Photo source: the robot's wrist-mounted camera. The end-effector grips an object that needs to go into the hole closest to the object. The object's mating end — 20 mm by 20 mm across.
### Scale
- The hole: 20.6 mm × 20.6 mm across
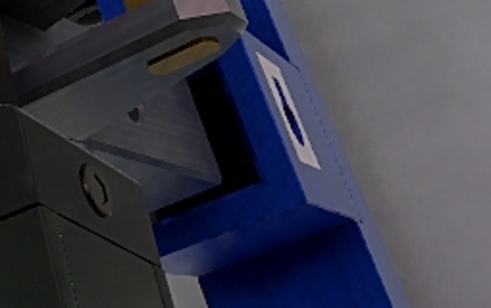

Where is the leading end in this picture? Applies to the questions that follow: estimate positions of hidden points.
[149, 148]

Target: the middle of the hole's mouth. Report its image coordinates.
[179, 146]

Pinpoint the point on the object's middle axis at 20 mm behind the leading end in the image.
[97, 132]

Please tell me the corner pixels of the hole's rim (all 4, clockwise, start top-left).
[101, 112], [216, 62], [263, 182], [143, 229]

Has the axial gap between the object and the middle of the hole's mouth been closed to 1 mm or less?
No

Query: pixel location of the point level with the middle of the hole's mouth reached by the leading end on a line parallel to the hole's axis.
[158, 152]

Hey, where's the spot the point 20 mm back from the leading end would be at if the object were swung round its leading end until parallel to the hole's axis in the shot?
[105, 133]

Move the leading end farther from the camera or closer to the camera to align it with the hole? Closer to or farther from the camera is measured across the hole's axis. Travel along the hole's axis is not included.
Closer

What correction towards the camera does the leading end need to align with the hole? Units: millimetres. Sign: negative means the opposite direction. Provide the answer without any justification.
3.0

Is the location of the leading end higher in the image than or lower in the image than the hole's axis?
Lower

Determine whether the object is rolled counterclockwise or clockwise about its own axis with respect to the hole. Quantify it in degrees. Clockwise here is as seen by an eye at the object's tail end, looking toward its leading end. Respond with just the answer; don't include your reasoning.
0°

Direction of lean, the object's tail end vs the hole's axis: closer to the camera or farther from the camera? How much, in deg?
4° farther

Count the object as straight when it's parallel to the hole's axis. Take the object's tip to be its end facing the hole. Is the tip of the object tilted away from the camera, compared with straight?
No

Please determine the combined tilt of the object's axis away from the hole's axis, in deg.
4
